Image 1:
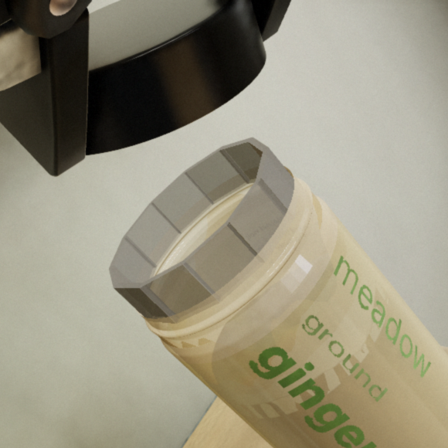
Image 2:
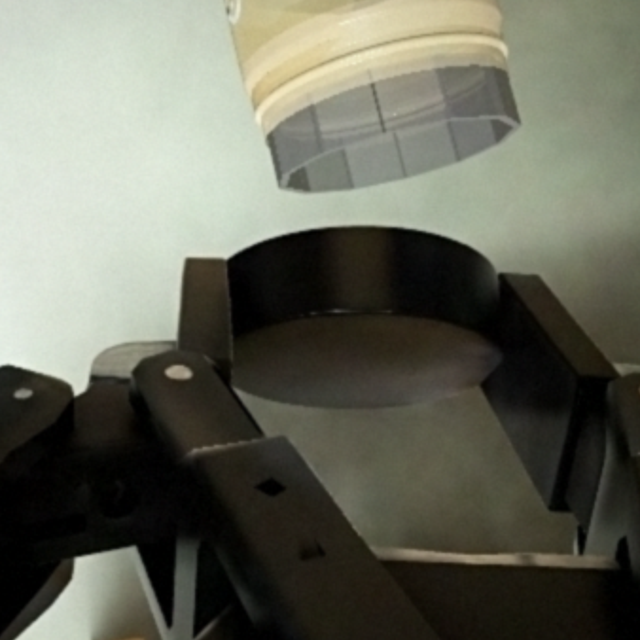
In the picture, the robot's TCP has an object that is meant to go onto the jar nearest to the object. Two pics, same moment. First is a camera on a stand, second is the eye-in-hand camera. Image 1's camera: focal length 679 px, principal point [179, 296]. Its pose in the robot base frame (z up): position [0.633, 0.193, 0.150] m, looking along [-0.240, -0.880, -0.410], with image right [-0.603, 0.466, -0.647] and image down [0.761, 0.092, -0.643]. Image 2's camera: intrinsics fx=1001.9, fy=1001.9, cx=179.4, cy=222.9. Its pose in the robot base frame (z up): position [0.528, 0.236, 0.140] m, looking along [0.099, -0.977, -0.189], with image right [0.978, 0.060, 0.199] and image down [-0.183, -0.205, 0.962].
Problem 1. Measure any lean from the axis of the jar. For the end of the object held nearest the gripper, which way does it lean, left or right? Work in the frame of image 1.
right

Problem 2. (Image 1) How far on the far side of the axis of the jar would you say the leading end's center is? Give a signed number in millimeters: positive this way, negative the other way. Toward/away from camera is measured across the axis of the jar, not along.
7.5

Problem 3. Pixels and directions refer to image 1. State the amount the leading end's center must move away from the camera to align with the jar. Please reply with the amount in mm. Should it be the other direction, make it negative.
-7.5

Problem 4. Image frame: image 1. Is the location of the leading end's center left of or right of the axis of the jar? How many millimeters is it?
right, 10.7 mm

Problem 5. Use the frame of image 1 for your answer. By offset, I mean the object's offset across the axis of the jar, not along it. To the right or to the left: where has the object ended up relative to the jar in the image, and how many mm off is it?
To the right, 10.7 mm

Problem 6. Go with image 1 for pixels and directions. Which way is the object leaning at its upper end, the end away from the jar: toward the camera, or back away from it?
Toward the camera

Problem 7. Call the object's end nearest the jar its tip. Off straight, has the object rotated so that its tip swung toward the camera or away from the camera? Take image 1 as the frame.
Away from the camera
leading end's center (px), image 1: [149, 93]
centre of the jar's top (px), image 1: [184, 211]
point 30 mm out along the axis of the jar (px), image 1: [81, 100]
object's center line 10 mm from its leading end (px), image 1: [130, 45]
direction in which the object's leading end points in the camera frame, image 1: [0.33, 0.76, 0.56]
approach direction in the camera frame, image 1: [0.65, 0.64, 0.41]
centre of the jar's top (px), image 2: [396, 158]
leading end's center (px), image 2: [350, 289]
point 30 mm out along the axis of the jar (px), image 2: [439, 325]
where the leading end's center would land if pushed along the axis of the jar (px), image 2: [323, 174]
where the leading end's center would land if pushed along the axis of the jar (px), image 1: [213, 168]

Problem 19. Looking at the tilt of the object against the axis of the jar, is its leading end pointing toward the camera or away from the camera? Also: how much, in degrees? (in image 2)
away, 19°

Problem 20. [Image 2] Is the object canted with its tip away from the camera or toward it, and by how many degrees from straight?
Tip away from the camera, 19°

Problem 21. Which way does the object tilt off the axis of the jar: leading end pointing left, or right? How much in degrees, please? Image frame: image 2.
right, 9°

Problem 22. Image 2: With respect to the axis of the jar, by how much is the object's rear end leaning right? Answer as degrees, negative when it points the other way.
-9
